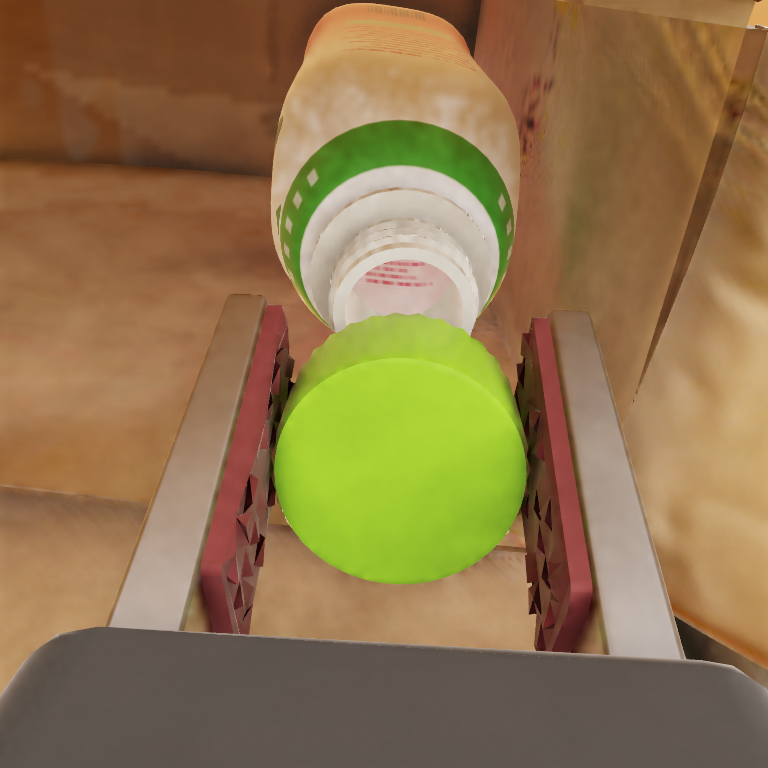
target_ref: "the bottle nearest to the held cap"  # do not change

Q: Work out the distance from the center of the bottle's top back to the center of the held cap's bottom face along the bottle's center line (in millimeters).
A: 32.5
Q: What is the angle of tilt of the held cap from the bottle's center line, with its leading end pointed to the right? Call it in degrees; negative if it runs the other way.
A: +2
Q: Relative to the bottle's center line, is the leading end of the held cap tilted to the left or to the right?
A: right
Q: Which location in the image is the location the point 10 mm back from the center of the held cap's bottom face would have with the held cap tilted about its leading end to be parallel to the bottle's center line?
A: (404,469)
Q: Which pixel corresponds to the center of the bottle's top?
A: (404,314)
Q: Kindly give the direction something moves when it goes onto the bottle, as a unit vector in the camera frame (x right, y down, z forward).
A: [-0.02, -0.54, 0.84]
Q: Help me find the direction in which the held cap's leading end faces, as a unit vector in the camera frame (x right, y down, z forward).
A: [0.04, -0.35, 0.94]
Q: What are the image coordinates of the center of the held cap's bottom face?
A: (401,423)
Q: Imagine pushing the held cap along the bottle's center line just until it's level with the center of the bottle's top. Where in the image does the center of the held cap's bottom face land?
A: (394,314)
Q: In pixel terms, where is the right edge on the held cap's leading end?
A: (517,416)
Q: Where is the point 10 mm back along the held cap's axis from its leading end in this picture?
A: (400,455)
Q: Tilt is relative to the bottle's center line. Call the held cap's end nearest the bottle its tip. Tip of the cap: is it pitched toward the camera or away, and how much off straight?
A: Away, 12°
